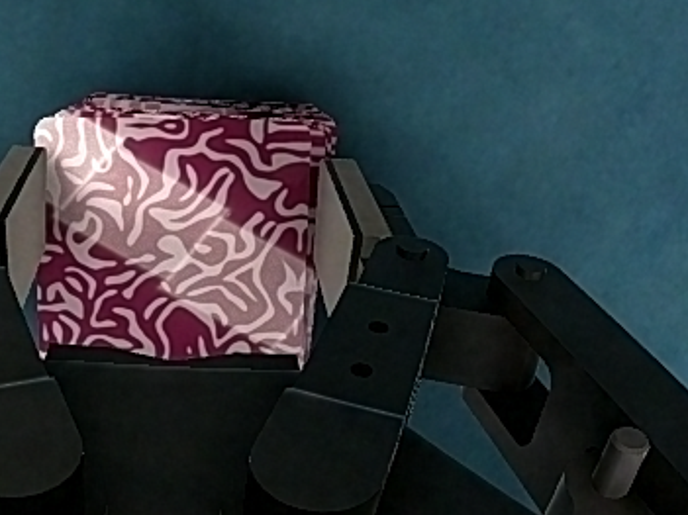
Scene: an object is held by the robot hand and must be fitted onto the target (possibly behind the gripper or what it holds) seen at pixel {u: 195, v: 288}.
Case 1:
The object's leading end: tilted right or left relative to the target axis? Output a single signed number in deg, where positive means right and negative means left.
-0.7
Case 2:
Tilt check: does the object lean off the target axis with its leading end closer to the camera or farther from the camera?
Farther
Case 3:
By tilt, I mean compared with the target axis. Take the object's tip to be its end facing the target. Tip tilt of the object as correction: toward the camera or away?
As correction, the tip should be tilted 6.7° toward the camera.
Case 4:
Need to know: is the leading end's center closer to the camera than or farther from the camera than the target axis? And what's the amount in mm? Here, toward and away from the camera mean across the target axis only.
Closer, 1 mm
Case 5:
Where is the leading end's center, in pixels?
(182, 312)
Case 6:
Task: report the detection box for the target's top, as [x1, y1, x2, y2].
[71, 96, 340, 444]
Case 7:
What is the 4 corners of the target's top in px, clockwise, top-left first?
(81, 96), (340, 116), (291, 444), (71, 427)
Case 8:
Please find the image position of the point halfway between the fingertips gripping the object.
(181, 201)
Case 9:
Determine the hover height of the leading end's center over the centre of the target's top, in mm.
15 mm
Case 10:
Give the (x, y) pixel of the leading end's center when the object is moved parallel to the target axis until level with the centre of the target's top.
(184, 285)
